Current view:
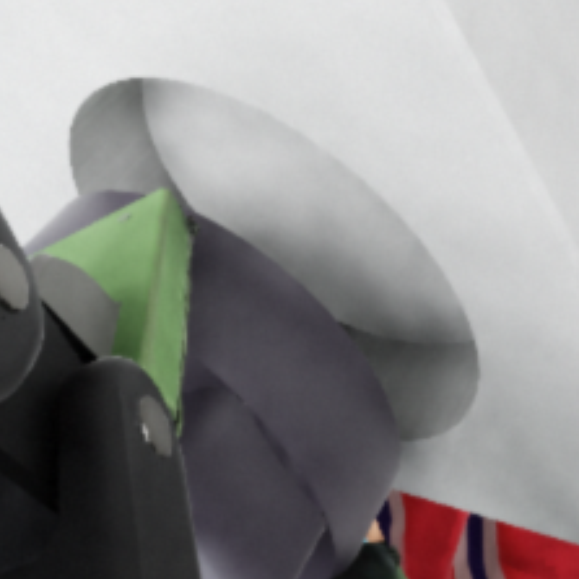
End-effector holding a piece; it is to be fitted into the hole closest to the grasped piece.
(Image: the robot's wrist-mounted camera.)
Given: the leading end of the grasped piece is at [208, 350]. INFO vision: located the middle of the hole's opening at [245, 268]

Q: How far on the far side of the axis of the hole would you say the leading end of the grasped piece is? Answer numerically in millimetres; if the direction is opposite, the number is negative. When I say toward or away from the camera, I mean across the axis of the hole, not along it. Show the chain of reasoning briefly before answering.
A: Leading end at [208, 350], hole at [245, 268]
Gap along the axis ≈ 3.1 mm
Pushed straight in, it lands at [219, 335]
Its miss has a component of 67.9 px away from the camera
Scale that way ≈ 3.09 px/mm
Offset = 67.9 / 3.09 = 22.0 mm
Answer: 22.0
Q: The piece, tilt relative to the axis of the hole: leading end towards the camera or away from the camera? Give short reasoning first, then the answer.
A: Leading end at [208, 350]
10 mm back along its center line: [170, 400]
If it were straight, that would be at [169, 401]
The difference has a component of 1.5 px towards the camera
At about 2.34 px/mm, that's 1.5 / 2.34 = 0.6 mm
Its rear end leans asin(0.6 / 10) = 3° that way, so its leading end points away from the camera
Answer: away
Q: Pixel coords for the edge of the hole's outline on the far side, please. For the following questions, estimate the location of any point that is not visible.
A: [190, 343]
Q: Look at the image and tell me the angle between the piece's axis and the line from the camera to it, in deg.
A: 63
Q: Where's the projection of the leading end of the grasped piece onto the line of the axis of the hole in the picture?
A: [233, 285]
